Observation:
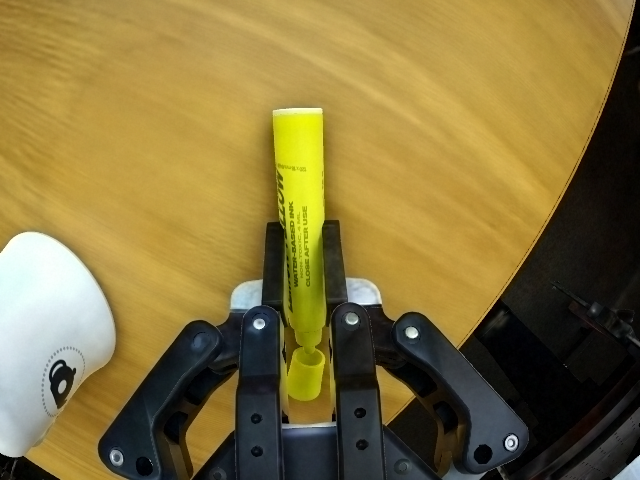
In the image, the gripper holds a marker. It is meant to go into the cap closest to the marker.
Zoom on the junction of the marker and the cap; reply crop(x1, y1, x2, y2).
crop(260, 280, 360, 380)
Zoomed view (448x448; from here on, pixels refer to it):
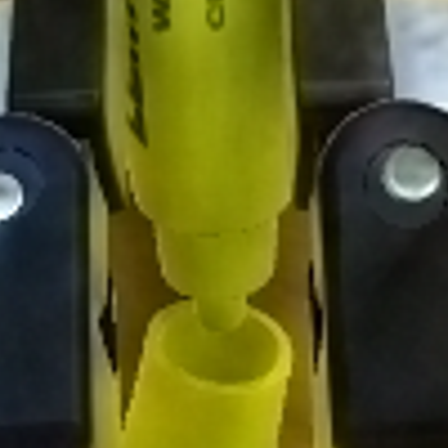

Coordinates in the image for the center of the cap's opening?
[220, 343]

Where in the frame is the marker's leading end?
[222, 330]

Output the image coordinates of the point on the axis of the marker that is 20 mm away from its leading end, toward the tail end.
[213, 182]

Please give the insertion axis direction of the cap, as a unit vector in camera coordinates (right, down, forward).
[-0.17, 0.93, 0.33]

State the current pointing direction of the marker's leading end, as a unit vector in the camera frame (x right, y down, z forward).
[0.03, 0.94, 0.35]

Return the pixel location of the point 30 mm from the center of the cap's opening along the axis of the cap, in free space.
[267, 113]

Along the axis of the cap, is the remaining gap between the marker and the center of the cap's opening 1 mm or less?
Yes

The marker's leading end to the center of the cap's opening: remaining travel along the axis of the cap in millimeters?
0 mm

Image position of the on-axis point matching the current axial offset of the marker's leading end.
[220, 340]

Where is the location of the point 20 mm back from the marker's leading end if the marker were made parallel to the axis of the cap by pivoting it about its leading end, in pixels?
[252, 183]

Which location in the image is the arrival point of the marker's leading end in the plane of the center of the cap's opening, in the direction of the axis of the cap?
[221, 333]

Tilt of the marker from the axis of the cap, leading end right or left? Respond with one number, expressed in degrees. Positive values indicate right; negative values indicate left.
11

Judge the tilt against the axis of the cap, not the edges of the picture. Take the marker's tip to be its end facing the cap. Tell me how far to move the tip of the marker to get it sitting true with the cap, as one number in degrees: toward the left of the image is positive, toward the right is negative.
11°

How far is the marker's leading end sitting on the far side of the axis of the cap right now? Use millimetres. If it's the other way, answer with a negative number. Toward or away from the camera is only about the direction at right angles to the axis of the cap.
2

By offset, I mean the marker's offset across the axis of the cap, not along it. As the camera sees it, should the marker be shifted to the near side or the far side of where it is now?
the near side
